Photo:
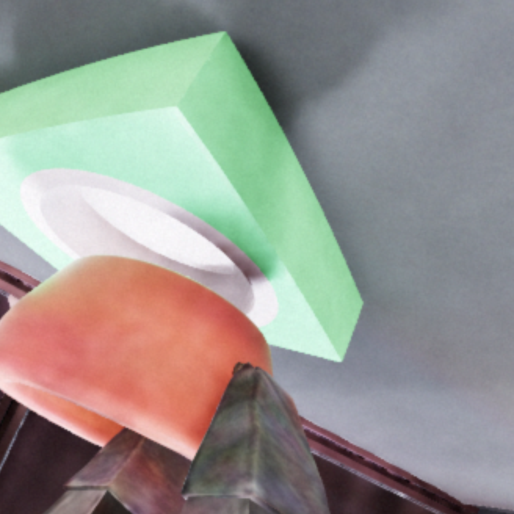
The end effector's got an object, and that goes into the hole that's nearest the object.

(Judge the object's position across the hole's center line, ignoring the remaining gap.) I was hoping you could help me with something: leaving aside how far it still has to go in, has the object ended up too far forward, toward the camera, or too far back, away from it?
forward
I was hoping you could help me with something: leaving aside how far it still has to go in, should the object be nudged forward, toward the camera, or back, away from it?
back
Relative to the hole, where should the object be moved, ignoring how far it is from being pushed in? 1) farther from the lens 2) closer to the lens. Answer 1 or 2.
1
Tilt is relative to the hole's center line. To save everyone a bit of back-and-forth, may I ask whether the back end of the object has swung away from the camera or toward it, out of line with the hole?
Toward
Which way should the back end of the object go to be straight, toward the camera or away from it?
Away from the camera, by 6.5°.
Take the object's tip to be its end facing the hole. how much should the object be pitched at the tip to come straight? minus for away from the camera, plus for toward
+6.5°
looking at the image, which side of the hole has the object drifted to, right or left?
right
